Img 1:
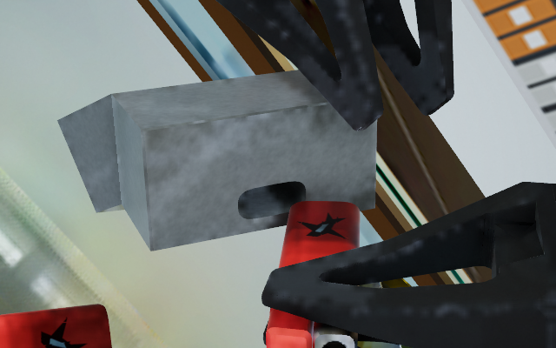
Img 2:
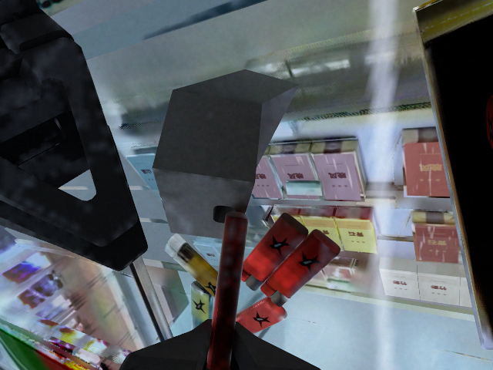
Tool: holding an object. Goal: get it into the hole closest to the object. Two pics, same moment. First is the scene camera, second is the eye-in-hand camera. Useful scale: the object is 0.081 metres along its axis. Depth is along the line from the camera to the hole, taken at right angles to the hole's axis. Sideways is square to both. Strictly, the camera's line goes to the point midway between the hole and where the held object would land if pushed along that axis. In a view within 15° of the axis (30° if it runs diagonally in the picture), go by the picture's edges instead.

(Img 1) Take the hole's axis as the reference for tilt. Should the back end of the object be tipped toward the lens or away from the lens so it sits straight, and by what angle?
Away from the lens, 19°
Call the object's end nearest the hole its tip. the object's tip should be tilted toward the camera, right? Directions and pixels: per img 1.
yes
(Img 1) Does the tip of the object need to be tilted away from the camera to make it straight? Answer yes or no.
no
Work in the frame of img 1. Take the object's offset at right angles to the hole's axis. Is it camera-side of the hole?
No.
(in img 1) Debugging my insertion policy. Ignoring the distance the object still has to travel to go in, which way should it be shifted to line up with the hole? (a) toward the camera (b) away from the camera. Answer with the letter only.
a
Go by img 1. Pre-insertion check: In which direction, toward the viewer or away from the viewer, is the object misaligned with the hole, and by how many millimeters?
Away from the viewer, 15 mm
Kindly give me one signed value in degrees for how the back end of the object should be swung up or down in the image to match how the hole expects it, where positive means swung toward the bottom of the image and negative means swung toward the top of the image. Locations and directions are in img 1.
-21°
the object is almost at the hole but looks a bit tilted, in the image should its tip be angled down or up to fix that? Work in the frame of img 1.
its tip should be angled down.
